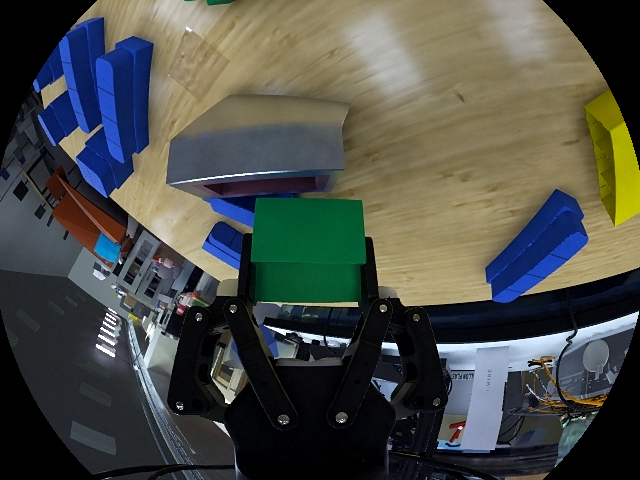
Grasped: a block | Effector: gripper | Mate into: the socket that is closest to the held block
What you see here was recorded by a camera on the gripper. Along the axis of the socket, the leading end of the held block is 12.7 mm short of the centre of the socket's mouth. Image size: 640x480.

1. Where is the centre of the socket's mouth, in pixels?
(263, 186)

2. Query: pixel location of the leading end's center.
(308, 208)

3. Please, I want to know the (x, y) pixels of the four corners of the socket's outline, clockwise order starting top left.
(202, 185), (319, 176), (315, 189), (222, 195)

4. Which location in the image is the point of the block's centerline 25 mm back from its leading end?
(308, 246)

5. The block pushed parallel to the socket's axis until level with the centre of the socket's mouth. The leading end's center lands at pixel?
(307, 189)

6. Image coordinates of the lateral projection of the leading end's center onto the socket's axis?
(263, 207)

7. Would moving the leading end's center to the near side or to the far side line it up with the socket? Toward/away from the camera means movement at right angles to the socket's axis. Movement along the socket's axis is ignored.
near side

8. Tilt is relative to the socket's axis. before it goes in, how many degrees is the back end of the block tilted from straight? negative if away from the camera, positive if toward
+16°

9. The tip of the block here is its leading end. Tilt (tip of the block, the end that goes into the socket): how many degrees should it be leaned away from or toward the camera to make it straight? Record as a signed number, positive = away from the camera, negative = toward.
-16°

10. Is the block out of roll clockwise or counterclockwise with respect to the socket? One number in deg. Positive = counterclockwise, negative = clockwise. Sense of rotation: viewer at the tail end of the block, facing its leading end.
-1

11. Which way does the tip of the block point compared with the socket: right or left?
Right

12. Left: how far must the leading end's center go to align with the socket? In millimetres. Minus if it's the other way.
28

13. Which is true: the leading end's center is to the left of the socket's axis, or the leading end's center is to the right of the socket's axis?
right

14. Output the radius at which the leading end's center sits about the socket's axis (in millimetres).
30
